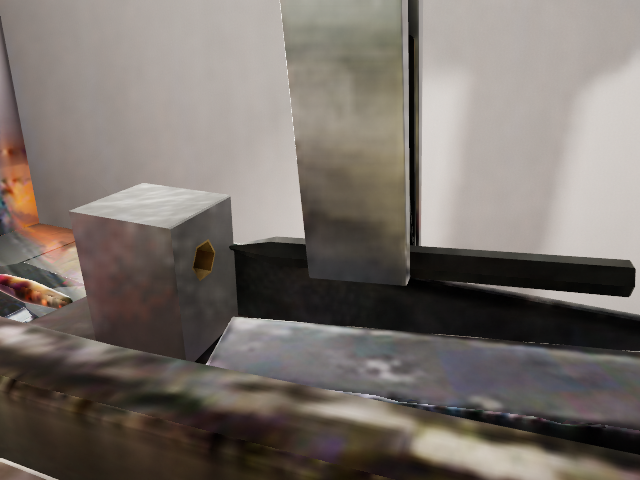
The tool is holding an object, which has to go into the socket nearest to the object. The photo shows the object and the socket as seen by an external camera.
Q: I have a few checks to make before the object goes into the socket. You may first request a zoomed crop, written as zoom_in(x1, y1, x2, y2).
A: zoom_in(190, 170, 330, 310)
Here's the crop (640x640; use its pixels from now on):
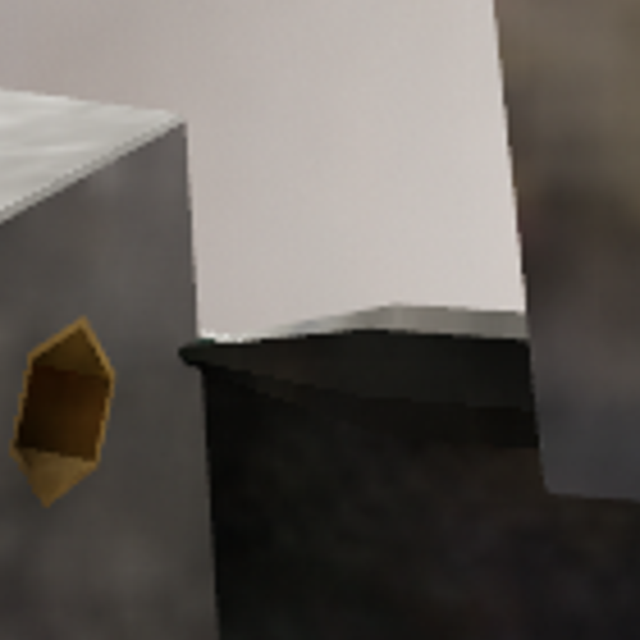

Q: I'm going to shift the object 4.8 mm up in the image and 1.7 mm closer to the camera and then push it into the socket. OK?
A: Not yet. That move goes the wrong way. Swing the object's tail end 5.0° down in the image and 2.0° farther from the camera, pivoting on its leading end. Shift the object 4.8 mm down in the image and 1.7 mm closer to the camera. Then push it straight in.
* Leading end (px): x=181, y=352
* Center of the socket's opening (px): x=64, y=411
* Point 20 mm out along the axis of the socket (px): x=360, y=469
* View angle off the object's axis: 59.0°
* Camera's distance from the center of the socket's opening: 13.2 cm
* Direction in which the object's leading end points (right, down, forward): [-0.94, -0.06, 0.34]
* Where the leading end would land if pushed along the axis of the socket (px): x=94, y=337
